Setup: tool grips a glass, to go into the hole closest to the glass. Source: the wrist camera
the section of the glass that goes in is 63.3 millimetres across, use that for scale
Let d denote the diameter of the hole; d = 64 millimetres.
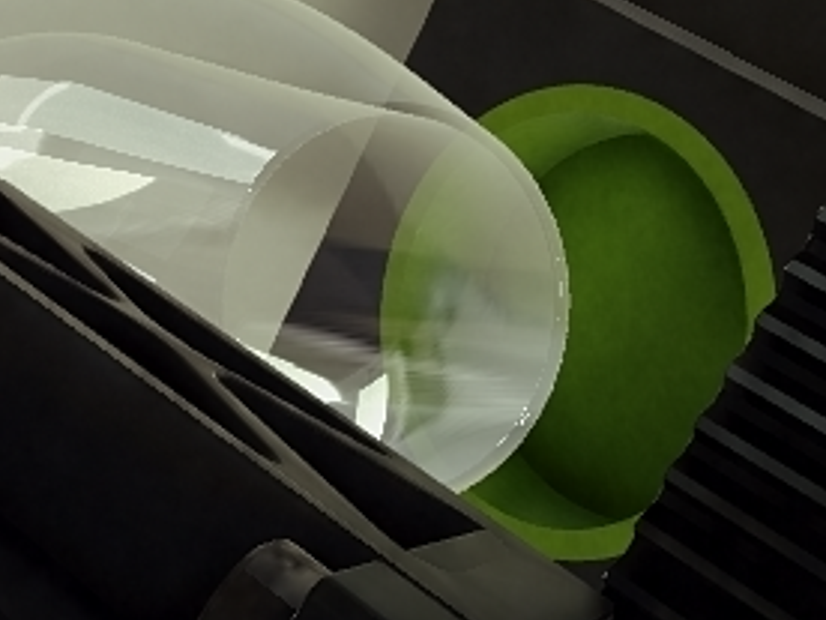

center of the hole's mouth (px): (555, 316)
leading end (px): (380, 300)
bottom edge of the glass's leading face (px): (360, 506)
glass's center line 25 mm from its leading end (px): (284, 290)
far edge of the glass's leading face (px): (218, 284)
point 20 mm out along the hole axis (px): (474, 307)
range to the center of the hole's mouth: 22.2 cm
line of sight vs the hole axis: 35 degrees
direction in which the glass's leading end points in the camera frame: [0.55, 0.15, 0.82]
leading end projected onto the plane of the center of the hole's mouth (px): (518, 314)
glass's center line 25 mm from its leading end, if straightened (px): (251, 287)
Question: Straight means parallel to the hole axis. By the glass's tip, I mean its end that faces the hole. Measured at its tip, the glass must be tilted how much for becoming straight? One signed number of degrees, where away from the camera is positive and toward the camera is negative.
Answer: -13°
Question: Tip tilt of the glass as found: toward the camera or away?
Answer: As found, the tip is tilted 13° away from the camera.
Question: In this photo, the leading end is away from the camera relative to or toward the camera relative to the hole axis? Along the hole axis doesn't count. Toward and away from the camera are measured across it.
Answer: away
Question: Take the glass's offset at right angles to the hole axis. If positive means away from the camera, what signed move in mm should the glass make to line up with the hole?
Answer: -7.0 mm
